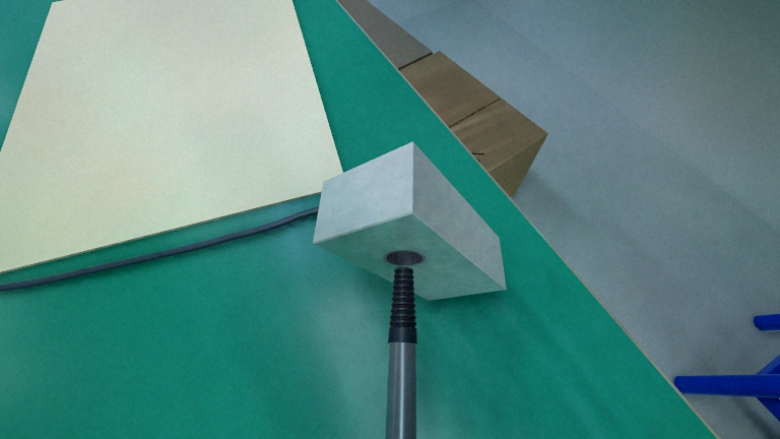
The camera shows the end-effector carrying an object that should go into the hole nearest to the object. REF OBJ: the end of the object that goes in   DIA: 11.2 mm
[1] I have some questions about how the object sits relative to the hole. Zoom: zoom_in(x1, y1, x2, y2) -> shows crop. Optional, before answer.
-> zoom_in(350, 200, 490, 340)
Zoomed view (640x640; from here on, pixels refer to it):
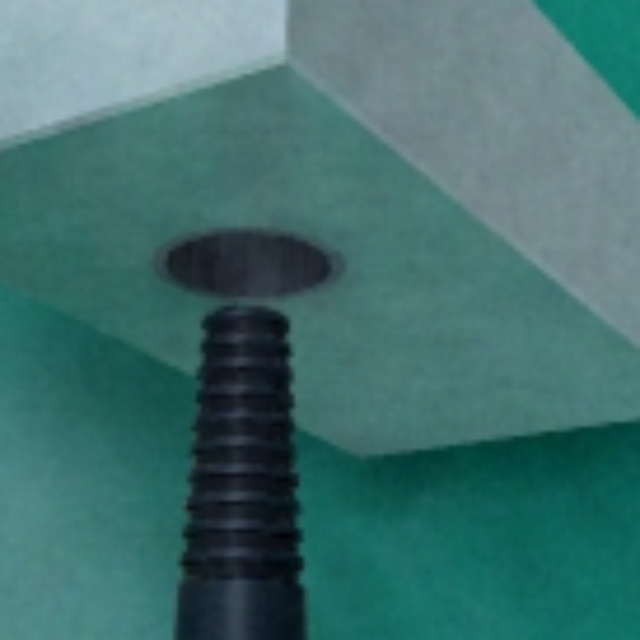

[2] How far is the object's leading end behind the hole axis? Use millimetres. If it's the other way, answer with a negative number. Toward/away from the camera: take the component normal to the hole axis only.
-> -6.8

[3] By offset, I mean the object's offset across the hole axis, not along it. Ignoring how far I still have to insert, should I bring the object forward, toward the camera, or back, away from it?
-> I should bring it back.

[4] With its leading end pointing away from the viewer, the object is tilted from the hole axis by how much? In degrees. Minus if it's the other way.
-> -4

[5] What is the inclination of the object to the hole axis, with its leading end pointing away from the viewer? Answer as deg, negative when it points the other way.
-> -4

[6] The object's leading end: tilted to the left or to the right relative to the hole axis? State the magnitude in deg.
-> 0 deg

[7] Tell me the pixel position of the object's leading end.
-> (246, 312)

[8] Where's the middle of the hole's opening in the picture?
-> (247, 266)

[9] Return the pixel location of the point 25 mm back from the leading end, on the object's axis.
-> (241, 583)

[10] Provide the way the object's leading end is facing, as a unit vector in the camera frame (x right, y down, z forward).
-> [0.04, -0.90, 0.43]

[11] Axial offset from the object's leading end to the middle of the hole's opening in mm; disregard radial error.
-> 7.7 mm

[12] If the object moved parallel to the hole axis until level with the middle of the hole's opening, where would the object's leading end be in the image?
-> (247, 239)
